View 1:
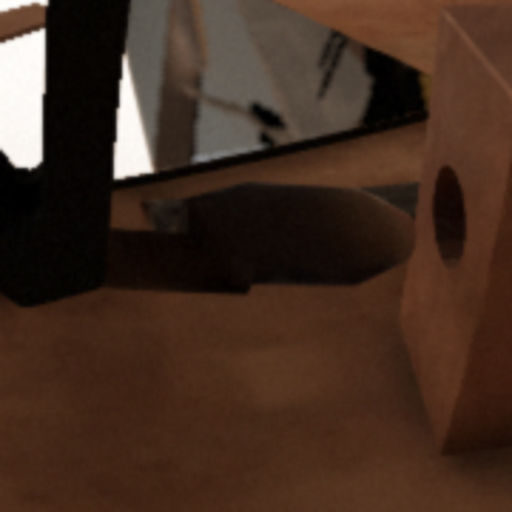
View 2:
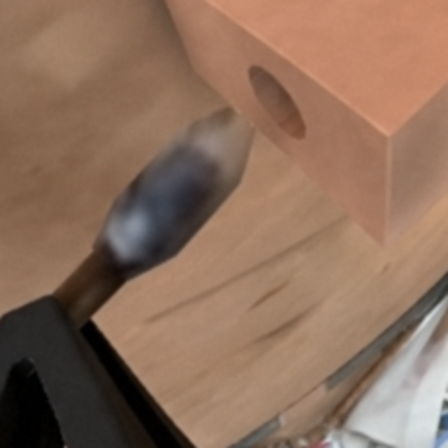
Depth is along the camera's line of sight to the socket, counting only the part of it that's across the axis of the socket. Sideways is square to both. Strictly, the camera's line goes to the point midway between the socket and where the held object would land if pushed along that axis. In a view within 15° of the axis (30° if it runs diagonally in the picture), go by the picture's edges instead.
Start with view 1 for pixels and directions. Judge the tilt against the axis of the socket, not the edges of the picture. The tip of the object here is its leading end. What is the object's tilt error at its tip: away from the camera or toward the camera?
The tip is off by 13° away from the camera.
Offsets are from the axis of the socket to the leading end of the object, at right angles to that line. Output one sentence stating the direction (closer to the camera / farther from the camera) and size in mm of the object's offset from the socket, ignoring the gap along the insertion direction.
The object is 1 mm farther from the camera.
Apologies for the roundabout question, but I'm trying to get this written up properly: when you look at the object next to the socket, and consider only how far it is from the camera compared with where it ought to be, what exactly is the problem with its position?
It's too far from the camera
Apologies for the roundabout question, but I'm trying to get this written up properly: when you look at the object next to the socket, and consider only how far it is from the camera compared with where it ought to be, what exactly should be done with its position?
Move it closer to the camera
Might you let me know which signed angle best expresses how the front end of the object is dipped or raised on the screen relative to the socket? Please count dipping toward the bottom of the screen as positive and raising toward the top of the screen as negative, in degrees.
+4°
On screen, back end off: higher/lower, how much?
Higher, 4°
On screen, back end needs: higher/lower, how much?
Lower, 4°
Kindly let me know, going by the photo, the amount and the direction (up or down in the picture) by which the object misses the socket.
Down, 3 mm
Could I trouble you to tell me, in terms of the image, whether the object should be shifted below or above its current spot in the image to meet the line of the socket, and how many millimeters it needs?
Above, 3 mm
